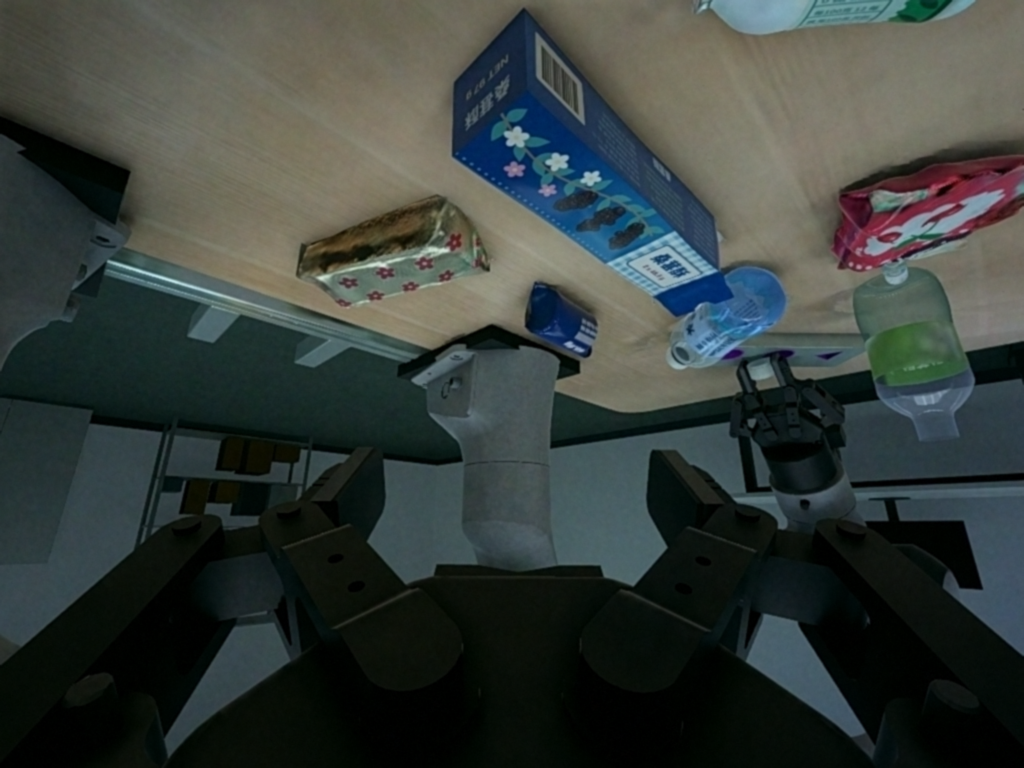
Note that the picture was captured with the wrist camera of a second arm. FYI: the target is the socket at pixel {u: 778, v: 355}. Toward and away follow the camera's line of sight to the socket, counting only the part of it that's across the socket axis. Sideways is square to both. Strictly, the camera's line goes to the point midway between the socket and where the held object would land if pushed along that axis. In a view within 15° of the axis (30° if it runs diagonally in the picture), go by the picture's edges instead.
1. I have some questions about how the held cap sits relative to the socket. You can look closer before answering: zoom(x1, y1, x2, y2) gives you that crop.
zoom(690, 300, 820, 430)
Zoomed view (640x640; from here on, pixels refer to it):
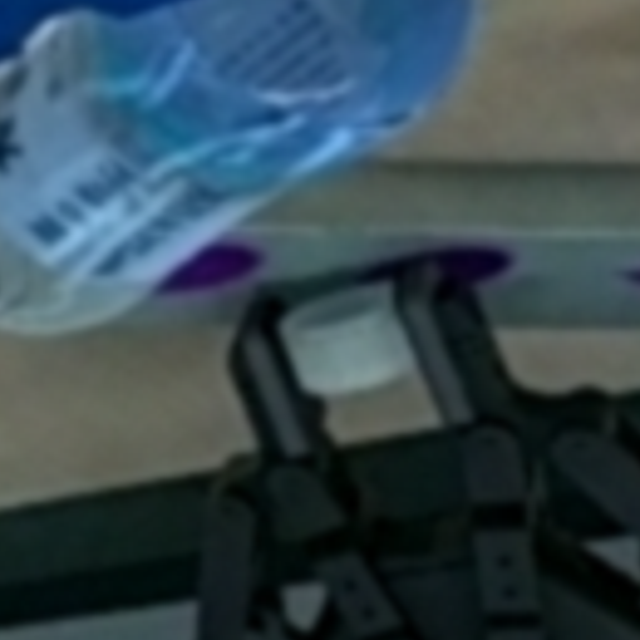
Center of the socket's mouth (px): (434, 271)
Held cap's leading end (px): (342, 306)
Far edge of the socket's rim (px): (437, 291)
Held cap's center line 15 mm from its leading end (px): (362, 360)
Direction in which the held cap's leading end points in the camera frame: [-0.40, -0.91, -0.12]
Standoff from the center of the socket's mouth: 8.8 mm
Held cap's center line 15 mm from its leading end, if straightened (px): (352, 362)
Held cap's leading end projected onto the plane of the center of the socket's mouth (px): (337, 274)
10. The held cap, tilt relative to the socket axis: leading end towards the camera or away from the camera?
Towards
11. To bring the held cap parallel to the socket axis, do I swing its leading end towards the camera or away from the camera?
Away
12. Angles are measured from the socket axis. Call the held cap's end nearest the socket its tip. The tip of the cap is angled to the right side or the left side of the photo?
It is angled to the left side.
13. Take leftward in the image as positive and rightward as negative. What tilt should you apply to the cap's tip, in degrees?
-8°
